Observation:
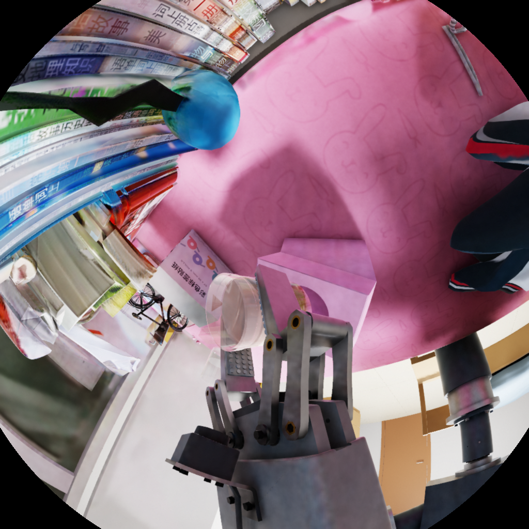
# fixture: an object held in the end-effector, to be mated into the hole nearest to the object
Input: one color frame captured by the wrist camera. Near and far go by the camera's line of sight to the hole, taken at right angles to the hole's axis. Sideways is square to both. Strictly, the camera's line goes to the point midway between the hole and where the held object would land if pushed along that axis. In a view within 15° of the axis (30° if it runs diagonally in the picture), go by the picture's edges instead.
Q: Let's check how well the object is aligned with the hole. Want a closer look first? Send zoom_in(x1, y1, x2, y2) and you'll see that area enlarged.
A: zoom_in(190, 180, 390, 380)
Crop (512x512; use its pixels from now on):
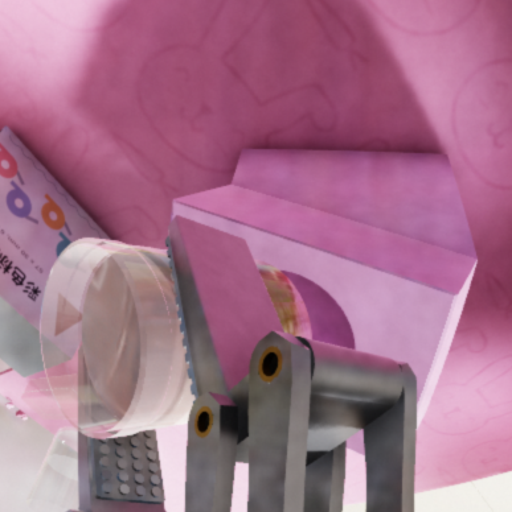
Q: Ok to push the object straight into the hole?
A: Not yet. Tilt the object's rear end 21.6 deg toward the bottom of the picture, pivoting on its leading end. Shift the object 8.4 mm toward the bottom of the picture and 8.0 mm away from the viewer. Then slide it straight in.
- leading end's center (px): (249, 334)
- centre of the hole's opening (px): (285, 336)
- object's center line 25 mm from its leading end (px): (192, 335)
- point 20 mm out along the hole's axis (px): (259, 356)
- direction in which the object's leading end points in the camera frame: [0.76, 0.12, 0.63]
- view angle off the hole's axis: 36.1 deg
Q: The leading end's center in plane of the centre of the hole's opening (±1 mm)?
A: no
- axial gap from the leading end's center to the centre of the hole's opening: 26.8 mm
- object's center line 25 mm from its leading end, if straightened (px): (205, 363)
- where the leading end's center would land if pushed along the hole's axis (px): (286, 308)
